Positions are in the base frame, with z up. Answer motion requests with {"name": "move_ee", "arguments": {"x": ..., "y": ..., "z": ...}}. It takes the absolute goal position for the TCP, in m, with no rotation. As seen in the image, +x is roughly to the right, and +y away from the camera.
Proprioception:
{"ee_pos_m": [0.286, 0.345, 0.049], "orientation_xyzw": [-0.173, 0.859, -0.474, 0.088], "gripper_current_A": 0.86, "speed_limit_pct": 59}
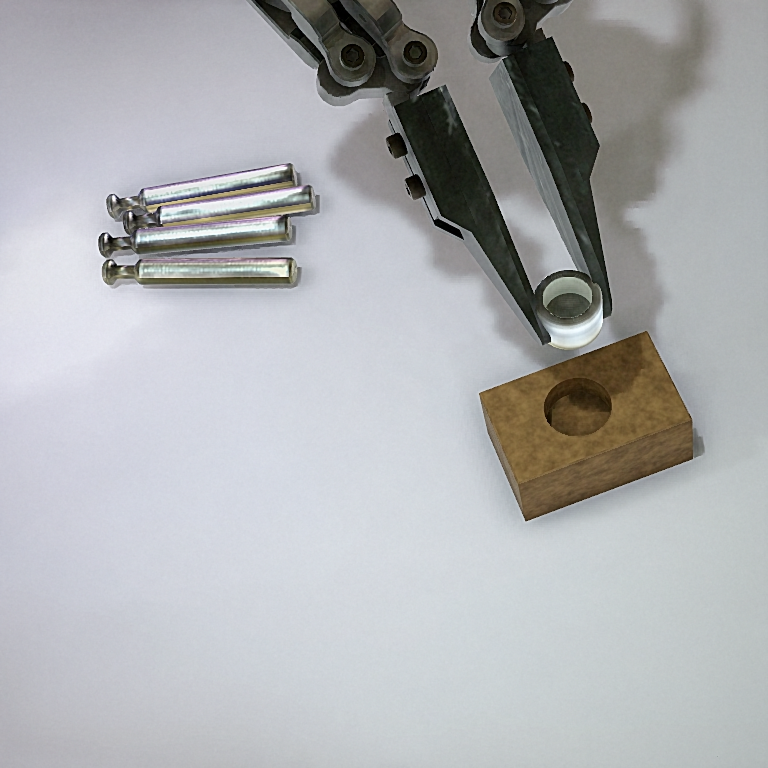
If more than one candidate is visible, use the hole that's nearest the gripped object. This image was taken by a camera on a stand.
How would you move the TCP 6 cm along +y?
{"name": "move_ee", "arguments": {"x": 0.286, "y": 0.405, "z": 0.049}}

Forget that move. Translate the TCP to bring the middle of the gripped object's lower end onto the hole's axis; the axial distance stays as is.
{"name": "move_ee", "arguments": {"x": 0.286, "y": 0.340, "z": 0.049}}
